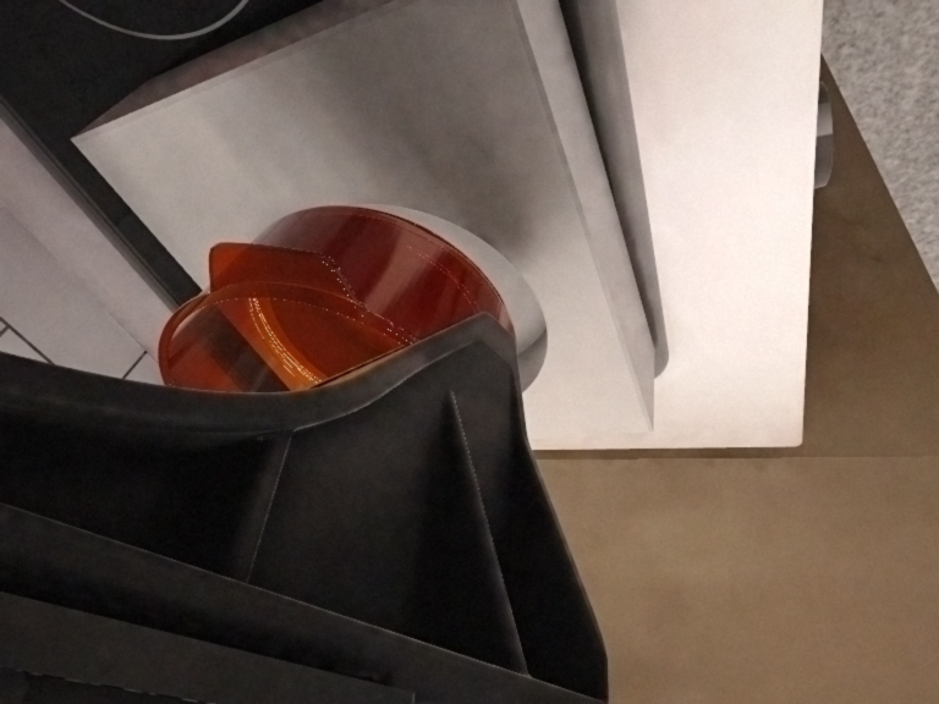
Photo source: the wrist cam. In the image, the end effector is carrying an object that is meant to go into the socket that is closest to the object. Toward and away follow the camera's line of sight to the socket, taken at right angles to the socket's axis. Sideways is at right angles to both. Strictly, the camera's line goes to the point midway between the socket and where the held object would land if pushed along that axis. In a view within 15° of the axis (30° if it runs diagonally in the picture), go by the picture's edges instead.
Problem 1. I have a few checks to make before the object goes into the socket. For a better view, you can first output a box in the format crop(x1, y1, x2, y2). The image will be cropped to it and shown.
crop(160, 20, 700, 560)
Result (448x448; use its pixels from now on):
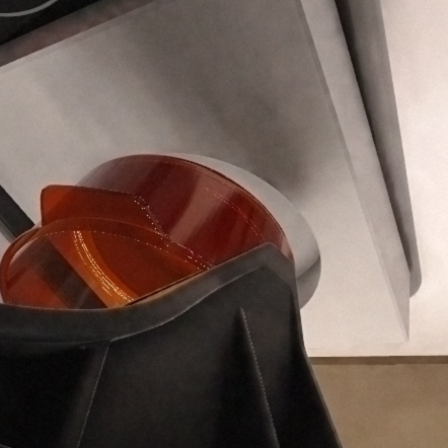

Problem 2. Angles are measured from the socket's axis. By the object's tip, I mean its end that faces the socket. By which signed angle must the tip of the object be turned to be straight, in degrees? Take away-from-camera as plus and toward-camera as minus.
-2°

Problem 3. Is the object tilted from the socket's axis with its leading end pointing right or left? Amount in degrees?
2 degrees right

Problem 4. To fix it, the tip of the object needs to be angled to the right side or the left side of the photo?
It needs to be angled to the left side.
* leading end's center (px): (182, 253)
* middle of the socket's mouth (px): (202, 255)
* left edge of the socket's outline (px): (89, 206)
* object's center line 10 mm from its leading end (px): (172, 273)
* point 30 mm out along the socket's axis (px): (175, 322)
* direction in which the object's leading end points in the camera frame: [0.24, -0.69, 0.69]
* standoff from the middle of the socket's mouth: 3 mm
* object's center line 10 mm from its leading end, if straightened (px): (173, 274)
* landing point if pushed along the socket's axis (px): (185, 247)
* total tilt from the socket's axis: 3 degrees
